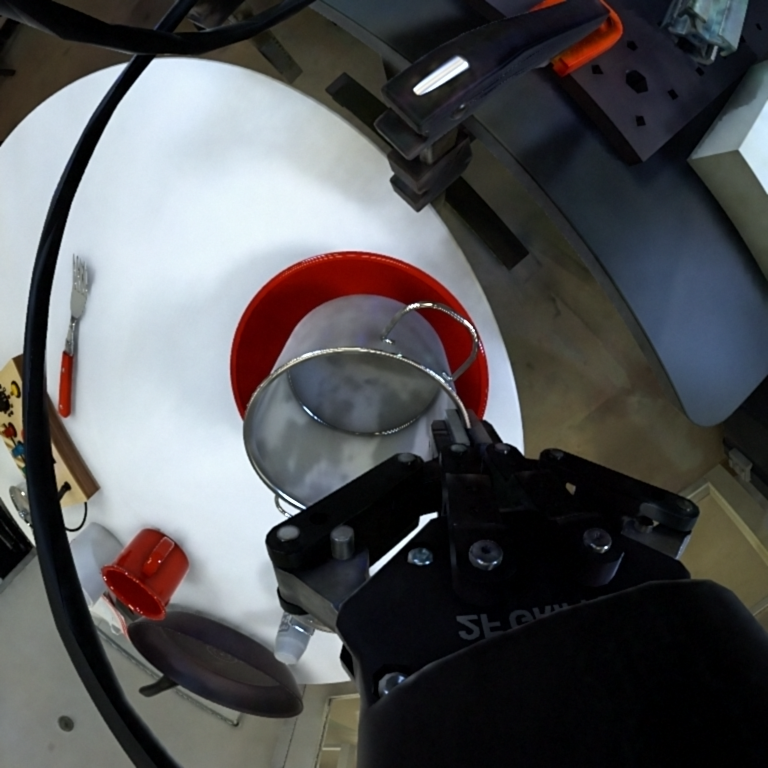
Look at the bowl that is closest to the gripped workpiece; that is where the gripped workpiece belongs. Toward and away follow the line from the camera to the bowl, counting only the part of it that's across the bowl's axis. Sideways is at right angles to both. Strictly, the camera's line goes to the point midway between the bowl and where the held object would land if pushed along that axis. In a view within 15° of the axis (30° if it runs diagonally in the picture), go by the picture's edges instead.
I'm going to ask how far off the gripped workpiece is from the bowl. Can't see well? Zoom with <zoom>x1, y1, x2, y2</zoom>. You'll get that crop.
<zoom>250, 140, 700, 590</zoom>
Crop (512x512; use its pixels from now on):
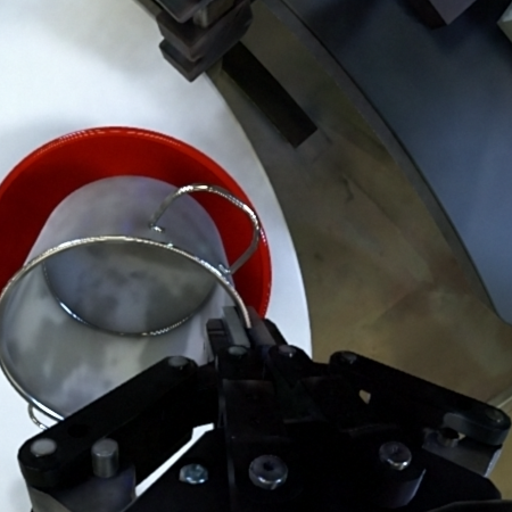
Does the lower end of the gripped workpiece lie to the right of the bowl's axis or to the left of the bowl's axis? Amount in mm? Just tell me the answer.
2.1 mm right
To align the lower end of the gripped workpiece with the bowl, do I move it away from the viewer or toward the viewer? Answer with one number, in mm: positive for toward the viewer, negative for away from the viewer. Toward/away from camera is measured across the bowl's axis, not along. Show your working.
Leading end at [130, 263], bowl at [115, 284]
Gap along the axis ≈ 10.1 mm
Pushed straight in, it lands at [133, 256]
Its miss has a component of 33.1 px toward the viewer
Scale that way ≈ 1.8 px/mm
Offset = 33.1 / 1.8 = 18.4 mm
Answer: -18.4
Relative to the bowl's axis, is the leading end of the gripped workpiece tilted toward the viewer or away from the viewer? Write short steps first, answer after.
If it were straight, the gripped workpiece would be seen about 22° from end-on
It's seen about 29° from end-on
Its back end leans 29 - 22 = 7° away from the viewer, so its leading end points toward the viewer
Answer: Toward
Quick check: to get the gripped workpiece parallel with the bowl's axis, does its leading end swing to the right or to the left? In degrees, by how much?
9° right
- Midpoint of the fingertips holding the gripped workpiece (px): [233, 328]
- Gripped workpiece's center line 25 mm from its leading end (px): [127, 291]
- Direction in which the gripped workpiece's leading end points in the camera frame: [0.01, -0.52, 0.86]
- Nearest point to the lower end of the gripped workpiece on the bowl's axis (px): [112, 292]
